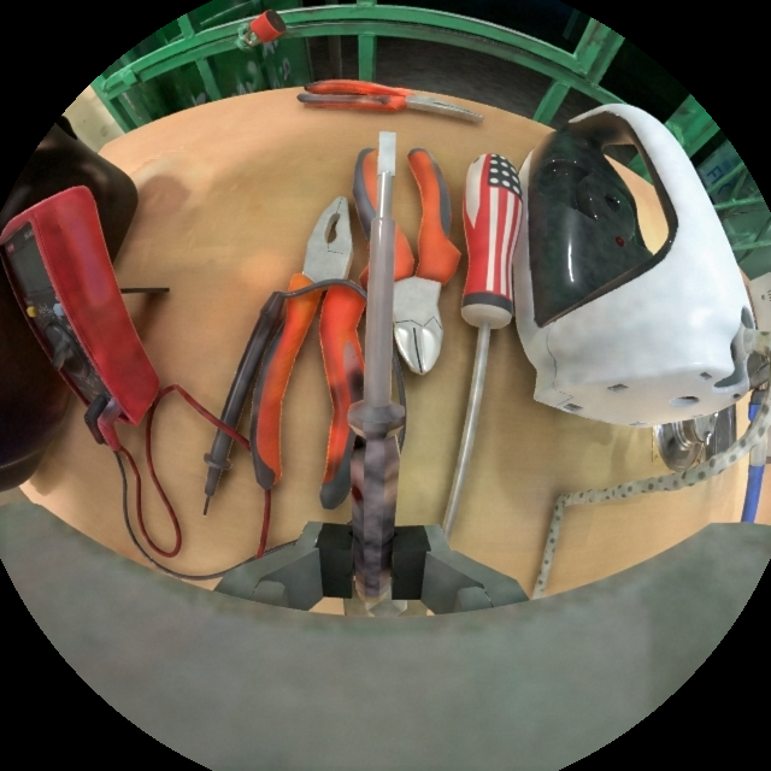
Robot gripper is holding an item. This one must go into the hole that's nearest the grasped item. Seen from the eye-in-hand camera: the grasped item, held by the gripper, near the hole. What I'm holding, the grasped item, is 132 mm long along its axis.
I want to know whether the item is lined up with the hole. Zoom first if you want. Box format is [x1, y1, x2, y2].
[290, 500, 440, 650]
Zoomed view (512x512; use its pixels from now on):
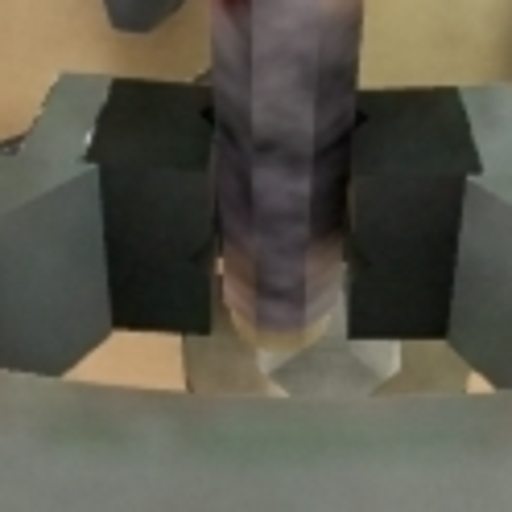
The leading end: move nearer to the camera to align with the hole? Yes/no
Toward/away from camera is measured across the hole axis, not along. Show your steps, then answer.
Leading end at (280, 317), hole at (328, 344)
Gap along the axis ≈ 10.7 mm
Pushed straight in, it lands at (280, 362)
Its miss has a component of 19.8 px nearer to the camera
Scale that way ≈ 6.98 px/mm
Offset = 19.8 / 6.98 = 2.8 mm
=> No
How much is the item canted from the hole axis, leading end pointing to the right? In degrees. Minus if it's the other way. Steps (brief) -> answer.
Leading end at (280, 317)
30 mm back along its center line: (284, 149)
If it were straight, that would be at (280, 142)
The difference has a component of 3.9 px to the right
At about 11.78 px/mm, that's 3.9 / 11.78 = 0.3 mm
Its back end leans asin(0.3 / 30) = 1° that way, so its leading end points to the left
=> -1
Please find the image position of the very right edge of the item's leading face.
(328, 319)
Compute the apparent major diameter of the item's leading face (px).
96
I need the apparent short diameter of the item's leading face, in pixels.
75
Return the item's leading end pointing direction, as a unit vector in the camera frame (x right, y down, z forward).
[-0.04, 0.95, 0.32]
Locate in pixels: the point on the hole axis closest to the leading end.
(331, 298)
